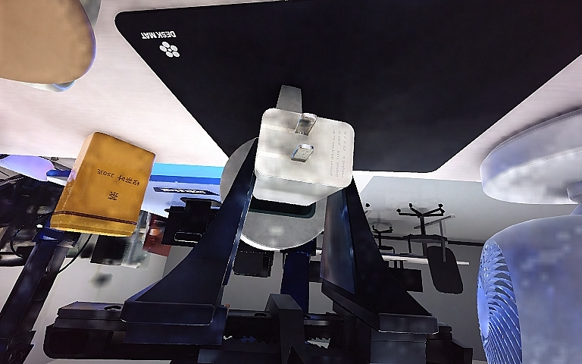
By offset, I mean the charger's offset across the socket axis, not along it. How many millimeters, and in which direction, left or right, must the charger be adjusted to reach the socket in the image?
1.3 mm, left

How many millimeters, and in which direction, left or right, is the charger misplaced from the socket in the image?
1.3 mm, right

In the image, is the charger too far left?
No

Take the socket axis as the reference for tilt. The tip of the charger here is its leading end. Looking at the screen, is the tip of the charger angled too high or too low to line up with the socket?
Too high

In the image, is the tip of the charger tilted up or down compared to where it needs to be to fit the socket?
up

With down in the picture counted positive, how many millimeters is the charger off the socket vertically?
-2.4 mm

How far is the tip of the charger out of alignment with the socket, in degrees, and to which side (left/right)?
2 degrees, right

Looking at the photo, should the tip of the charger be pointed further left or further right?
It should be pointed further left.
